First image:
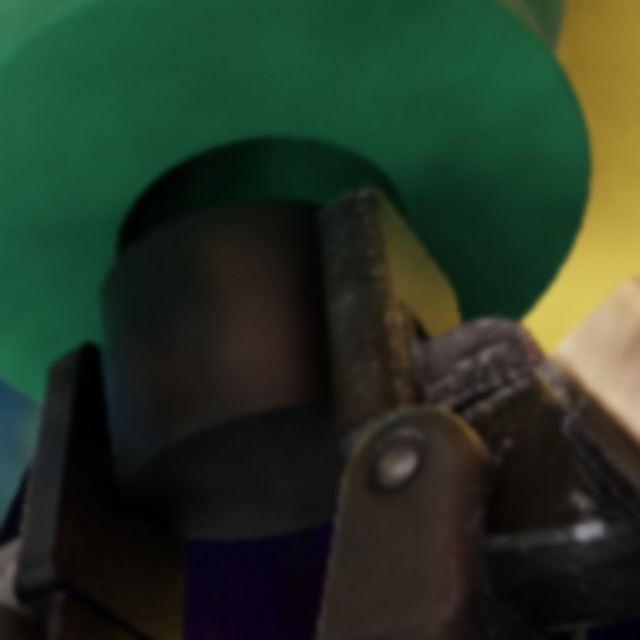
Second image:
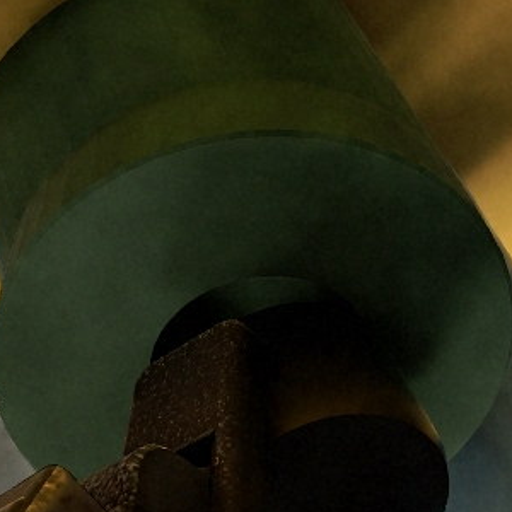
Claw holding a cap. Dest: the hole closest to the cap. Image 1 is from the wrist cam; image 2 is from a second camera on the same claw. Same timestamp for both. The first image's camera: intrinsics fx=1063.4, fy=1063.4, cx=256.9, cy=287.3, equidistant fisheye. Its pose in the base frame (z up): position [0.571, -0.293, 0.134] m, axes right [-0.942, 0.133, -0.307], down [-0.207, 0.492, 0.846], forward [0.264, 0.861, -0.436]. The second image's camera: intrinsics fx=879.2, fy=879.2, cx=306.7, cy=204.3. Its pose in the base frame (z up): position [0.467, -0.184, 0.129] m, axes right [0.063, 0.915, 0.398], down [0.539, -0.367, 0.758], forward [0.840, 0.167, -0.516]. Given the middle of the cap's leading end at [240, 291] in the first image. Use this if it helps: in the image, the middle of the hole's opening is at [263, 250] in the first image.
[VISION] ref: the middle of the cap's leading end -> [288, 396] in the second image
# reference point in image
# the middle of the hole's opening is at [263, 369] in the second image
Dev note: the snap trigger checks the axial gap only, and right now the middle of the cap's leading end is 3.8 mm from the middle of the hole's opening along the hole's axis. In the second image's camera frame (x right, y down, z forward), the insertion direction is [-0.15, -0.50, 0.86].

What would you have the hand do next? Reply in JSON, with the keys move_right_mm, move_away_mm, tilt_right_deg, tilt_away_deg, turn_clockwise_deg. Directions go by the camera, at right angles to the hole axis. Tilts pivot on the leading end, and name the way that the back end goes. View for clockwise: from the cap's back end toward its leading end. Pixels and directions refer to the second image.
{"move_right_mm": -3.3, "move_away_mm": -3.6, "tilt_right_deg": -7, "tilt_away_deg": 4, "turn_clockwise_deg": 0}
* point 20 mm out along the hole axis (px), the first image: [284, 371]
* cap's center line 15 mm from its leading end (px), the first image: [262, 391]
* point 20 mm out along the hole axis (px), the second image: [277, 456]
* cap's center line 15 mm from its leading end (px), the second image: [311, 455]
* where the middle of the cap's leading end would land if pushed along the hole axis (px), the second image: [285, 381]
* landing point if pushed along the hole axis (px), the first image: [237, 270]
